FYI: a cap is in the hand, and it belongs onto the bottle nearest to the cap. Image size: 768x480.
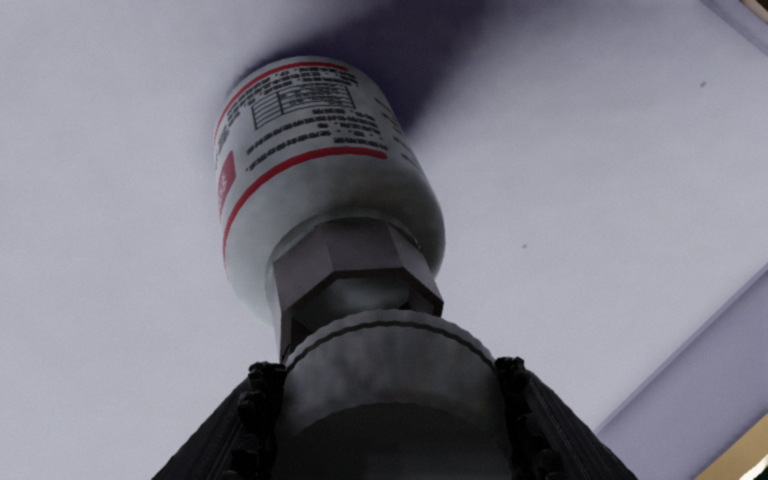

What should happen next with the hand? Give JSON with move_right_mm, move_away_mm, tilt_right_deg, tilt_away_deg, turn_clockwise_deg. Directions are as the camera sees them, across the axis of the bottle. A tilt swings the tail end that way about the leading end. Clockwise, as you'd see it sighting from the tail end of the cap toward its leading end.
{"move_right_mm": -1.2, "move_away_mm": -2.2, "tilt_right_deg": 11, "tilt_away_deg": 8, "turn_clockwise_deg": 0}
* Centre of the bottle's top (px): (361, 333)
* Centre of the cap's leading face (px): (391, 400)
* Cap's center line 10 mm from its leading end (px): (391, 457)
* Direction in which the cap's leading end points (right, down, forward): [0.00, -0.51, 0.86]
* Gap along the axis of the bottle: 11 mm
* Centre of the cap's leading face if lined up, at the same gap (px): (378, 392)
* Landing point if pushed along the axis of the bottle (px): (373, 341)
